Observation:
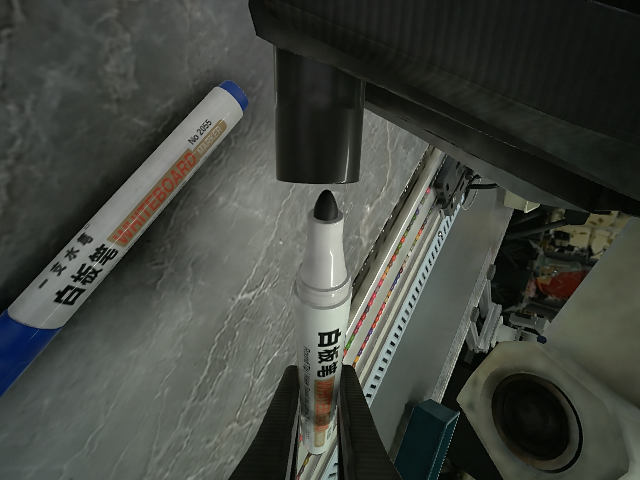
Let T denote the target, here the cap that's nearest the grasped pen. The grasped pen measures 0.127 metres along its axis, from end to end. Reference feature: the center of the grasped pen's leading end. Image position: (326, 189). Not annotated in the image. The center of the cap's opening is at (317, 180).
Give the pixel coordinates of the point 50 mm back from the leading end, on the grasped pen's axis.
(320, 349)
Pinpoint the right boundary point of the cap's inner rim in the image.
(353, 180)
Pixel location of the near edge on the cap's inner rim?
(316, 183)
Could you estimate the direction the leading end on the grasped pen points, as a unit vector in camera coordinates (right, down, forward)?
[0.02, -0.82, -0.58]
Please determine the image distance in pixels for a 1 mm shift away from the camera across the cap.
0.5
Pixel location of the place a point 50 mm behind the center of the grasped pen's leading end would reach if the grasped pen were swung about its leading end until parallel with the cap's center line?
(320, 400)
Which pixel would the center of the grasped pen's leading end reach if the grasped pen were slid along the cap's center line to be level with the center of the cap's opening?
(327, 180)
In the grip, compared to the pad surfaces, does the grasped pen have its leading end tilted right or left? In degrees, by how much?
0 deg
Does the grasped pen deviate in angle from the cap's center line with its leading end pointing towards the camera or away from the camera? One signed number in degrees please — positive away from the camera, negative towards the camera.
-17
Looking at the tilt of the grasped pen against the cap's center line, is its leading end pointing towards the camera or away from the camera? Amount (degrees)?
Towards, 17 deg
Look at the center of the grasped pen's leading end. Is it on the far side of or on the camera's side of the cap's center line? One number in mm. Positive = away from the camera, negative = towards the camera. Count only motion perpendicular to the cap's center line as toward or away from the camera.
0.1
